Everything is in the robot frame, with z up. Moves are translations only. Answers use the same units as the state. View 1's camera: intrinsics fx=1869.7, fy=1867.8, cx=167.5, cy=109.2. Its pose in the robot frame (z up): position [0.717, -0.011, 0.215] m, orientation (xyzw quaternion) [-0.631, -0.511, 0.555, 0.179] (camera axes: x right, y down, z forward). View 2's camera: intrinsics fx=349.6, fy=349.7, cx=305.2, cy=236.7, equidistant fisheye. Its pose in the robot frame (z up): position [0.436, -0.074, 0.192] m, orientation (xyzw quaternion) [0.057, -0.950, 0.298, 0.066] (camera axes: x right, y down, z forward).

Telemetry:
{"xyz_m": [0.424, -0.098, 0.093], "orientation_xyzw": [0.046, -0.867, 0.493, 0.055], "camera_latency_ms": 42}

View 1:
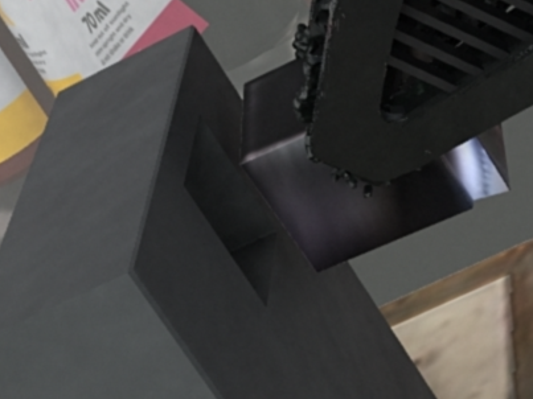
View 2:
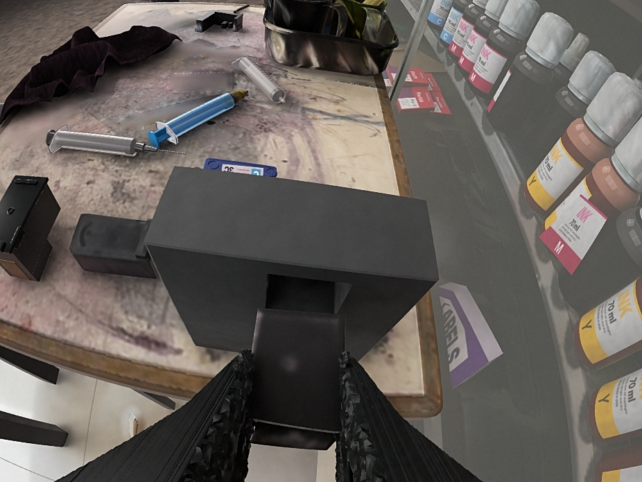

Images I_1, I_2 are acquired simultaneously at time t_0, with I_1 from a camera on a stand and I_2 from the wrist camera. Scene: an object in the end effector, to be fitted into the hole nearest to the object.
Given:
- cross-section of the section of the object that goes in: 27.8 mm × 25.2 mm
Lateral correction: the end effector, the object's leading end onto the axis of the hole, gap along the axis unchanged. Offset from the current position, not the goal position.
[0.000, 0.000, -0.002]
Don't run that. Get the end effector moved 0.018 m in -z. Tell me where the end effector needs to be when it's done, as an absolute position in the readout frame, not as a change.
[0.424, -0.098, 0.075]
